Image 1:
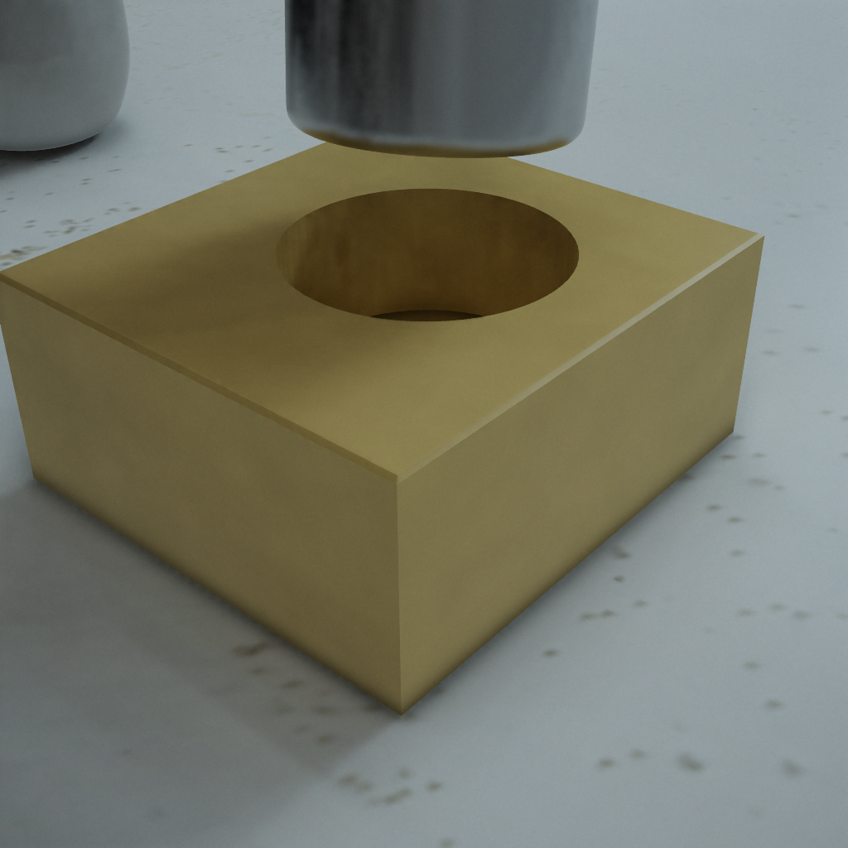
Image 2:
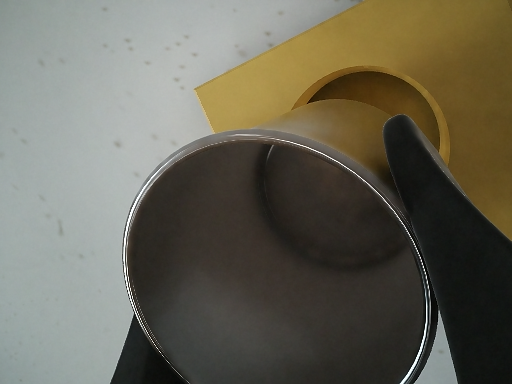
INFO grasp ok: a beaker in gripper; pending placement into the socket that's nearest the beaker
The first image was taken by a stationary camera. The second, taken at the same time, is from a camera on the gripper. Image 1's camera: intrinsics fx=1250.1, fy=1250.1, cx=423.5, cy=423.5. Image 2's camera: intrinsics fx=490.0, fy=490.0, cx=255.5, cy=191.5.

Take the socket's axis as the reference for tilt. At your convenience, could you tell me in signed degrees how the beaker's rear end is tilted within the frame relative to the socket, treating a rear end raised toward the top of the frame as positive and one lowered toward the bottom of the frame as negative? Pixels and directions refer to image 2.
-8°
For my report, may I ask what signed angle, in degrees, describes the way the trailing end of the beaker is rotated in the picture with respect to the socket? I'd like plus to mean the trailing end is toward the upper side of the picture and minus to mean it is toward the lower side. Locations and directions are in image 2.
-8°
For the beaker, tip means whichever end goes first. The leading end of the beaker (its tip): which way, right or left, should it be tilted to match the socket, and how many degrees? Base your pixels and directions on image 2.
Left, 7°
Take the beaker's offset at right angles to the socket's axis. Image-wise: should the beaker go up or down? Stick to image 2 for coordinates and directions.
Up
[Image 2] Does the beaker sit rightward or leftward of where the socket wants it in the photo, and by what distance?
Leftward, 7.0 mm
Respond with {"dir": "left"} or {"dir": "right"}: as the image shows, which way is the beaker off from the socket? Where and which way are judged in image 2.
{"dir": "left"}
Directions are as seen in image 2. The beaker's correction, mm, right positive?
7.0 mm
